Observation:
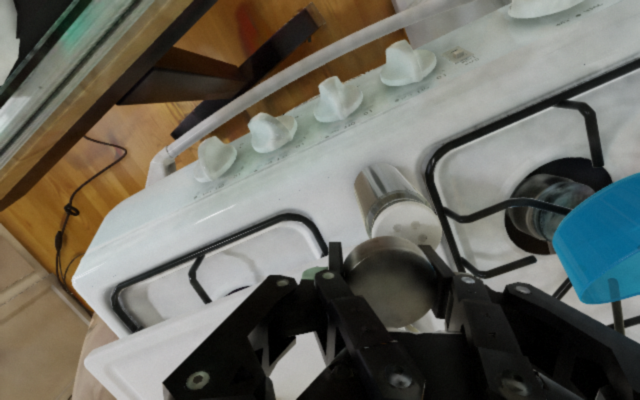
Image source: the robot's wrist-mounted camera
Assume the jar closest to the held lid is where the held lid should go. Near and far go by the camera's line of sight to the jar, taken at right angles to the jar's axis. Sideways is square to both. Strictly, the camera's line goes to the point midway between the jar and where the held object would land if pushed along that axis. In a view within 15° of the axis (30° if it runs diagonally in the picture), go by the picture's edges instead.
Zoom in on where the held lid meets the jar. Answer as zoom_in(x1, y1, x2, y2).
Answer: zoom_in(250, 170, 450, 370)
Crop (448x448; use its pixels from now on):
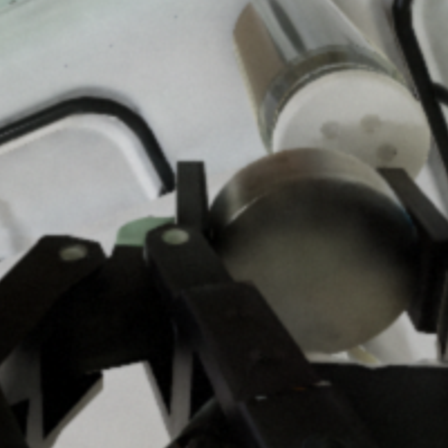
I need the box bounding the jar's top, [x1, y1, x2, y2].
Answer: [276, 77, 431, 215]
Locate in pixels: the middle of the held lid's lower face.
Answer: (301, 234)
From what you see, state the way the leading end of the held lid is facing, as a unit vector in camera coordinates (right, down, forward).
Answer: [0.01, -0.33, 0.95]
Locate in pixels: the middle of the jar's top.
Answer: (353, 149)
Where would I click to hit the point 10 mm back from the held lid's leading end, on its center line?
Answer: (310, 261)
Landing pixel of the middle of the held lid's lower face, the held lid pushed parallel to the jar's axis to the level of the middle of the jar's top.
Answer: (282, 177)
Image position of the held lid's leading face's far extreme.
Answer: (336, 307)
